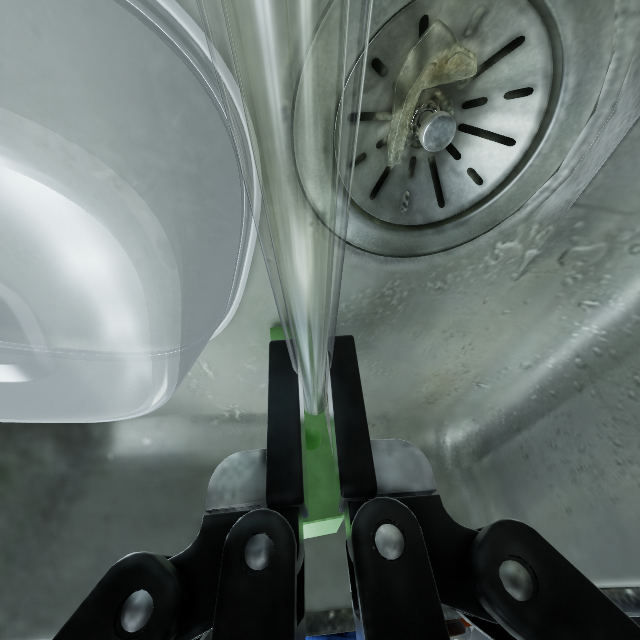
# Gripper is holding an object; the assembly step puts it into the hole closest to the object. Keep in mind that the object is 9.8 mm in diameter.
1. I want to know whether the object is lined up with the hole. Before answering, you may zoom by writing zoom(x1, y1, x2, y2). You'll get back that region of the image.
zoom(220, 280, 400, 460)
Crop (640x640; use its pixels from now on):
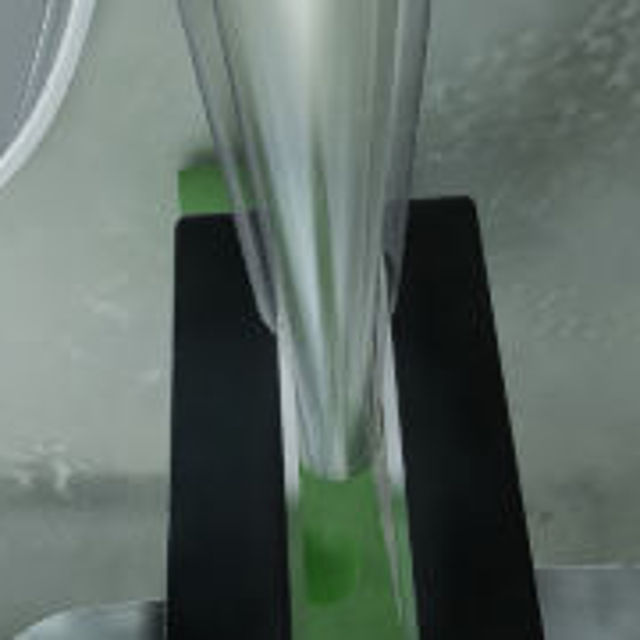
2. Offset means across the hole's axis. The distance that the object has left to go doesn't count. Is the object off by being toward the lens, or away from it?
Away from the lens, 2 mm.
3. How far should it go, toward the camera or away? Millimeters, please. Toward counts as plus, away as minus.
+2 mm
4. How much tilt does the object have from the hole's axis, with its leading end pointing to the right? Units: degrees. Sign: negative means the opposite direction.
2
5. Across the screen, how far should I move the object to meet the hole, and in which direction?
1 mm to the left
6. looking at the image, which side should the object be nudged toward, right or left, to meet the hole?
left
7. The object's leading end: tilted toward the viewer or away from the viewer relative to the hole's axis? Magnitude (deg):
away, 15°
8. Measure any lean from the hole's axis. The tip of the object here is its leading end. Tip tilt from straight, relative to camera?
15° away from the camera.
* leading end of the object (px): (337, 435)
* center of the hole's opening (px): (320, 564)
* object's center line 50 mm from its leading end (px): (327, 294)
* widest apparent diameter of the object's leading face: 91 px
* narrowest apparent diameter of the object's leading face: 89 px
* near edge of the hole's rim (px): (318, 605)
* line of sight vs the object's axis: 11°
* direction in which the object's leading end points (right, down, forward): [0.00, 0.43, 0.90]
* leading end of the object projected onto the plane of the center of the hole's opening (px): (331, 552)
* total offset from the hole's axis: 2 mm
